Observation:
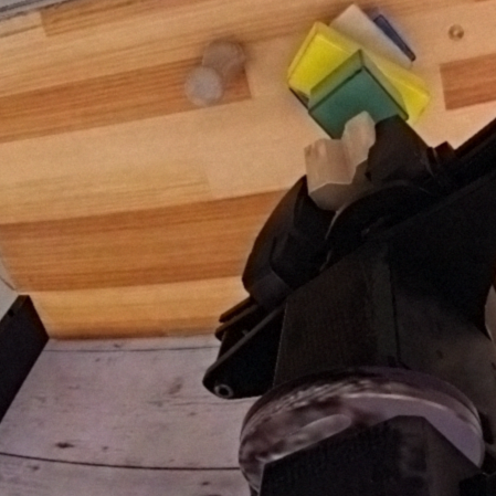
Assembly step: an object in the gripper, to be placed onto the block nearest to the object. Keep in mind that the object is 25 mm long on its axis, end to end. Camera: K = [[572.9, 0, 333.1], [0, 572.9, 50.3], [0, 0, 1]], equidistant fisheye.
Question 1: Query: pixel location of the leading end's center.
x=353, y=155
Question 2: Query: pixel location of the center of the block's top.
x=358, y=116
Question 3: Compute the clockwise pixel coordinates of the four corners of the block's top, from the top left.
x=306, y=113, x=364, y=65, x=411, y=118, x=354, y=163
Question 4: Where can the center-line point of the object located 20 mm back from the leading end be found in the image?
x=361, y=190
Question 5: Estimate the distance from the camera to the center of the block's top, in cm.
22.5 cm
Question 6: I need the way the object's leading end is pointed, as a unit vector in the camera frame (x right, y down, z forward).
[-0.10, -0.38, 0.92]
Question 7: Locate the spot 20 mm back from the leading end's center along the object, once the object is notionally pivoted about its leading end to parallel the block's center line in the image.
x=355, y=182
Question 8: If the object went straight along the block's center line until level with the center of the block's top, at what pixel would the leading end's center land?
x=350, y=116
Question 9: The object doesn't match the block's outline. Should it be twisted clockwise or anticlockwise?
anticlockwise
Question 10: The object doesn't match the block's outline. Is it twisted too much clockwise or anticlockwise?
clockwise
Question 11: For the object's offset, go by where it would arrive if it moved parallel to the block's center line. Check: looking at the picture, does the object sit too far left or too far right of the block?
Too far left
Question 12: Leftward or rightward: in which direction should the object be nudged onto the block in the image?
Rightward
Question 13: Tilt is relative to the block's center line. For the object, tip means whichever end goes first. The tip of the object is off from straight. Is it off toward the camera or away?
toward
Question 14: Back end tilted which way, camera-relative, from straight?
Away from the camera.
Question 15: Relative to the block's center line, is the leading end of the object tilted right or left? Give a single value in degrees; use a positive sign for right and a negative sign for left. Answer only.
-4.7
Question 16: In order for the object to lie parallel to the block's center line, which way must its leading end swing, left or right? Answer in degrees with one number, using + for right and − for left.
+4.7
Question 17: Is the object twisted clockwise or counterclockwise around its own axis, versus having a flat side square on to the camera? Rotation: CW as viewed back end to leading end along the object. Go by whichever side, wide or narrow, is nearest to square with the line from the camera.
Counterclockwise
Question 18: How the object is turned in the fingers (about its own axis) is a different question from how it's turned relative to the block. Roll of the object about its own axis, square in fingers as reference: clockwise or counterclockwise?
Clockwise
